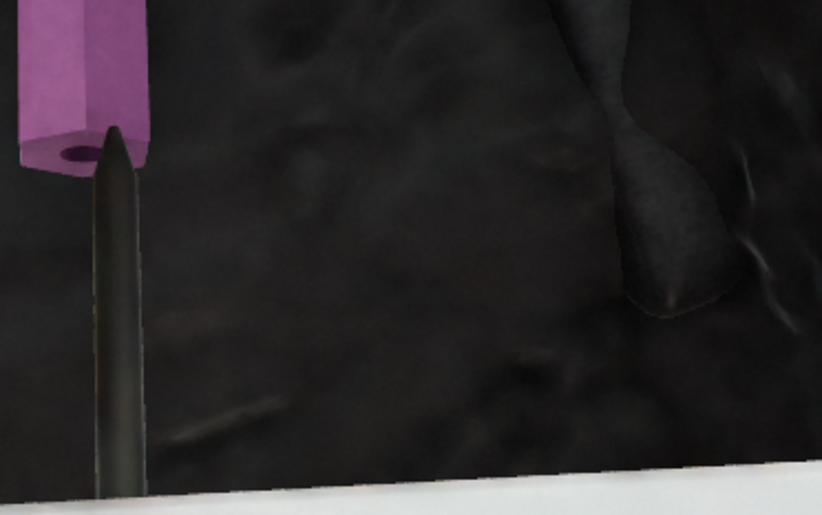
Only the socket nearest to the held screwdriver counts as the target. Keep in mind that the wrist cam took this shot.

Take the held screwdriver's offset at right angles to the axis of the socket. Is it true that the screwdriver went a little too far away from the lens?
No
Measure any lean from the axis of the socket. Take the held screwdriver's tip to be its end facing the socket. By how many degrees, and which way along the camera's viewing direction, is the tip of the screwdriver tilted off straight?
11° away from the camera
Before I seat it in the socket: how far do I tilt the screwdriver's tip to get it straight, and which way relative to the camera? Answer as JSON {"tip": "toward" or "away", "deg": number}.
{"tip": "toward", "deg": 11}
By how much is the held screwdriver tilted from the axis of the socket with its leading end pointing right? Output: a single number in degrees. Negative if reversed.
0
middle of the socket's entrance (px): (84, 154)
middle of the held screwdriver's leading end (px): (113, 128)
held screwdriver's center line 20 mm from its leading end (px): (117, 277)
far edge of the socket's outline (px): (84, 162)
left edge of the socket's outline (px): (59, 154)
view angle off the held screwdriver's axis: 59°
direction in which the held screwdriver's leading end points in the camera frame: [-0.07, -0.91, 0.42]
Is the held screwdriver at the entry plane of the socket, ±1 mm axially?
yes
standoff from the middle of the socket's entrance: 0.000 m
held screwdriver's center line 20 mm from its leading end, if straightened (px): (117, 288)
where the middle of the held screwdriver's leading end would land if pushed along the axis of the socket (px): (113, 126)
